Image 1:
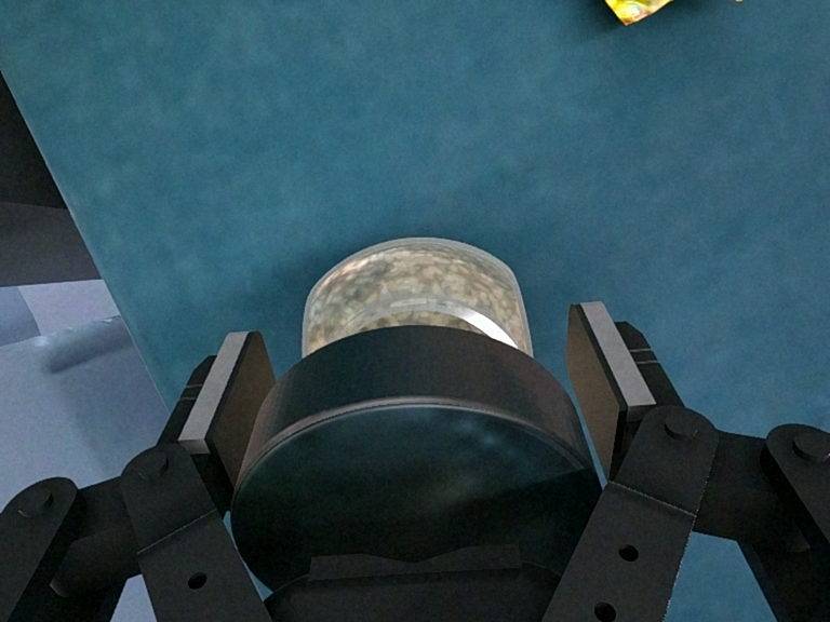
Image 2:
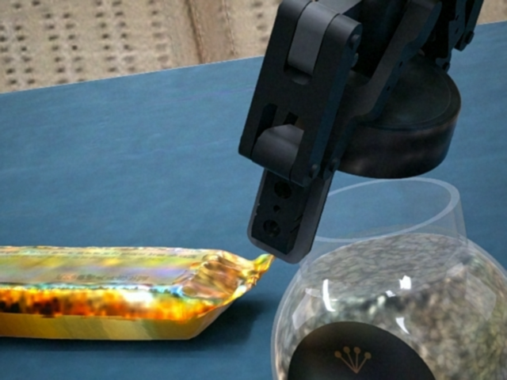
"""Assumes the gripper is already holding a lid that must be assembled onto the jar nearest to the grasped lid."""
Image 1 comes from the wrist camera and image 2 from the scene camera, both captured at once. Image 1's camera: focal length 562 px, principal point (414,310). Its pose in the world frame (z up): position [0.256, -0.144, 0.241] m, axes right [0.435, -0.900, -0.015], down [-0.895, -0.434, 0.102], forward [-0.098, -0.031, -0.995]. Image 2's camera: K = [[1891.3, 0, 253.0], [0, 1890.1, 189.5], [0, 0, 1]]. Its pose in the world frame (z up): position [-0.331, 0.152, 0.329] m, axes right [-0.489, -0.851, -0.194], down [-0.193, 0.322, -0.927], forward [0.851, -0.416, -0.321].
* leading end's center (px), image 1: (417,455)
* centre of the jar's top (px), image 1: (420,414)
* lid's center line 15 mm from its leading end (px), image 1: (418,518)
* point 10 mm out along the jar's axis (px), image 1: (420,426)
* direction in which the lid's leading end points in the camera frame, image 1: [0.00, -0.55, 0.84]
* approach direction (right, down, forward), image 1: [0.01, -0.10, 0.99]
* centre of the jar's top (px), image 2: (375,208)
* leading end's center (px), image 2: (357,126)
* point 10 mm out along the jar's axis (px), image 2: (370,182)
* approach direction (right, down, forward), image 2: [0.19, 0.93, 0.32]
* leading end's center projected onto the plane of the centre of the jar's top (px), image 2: (372,209)
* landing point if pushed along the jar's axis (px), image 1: (418,412)

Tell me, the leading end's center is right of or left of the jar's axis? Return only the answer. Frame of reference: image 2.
left

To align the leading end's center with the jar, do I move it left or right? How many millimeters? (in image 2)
right, 0.8 mm

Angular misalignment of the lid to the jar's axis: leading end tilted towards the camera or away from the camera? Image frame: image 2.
away

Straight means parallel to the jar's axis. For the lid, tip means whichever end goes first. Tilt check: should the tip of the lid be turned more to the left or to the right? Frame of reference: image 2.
right

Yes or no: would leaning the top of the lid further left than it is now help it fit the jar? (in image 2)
yes
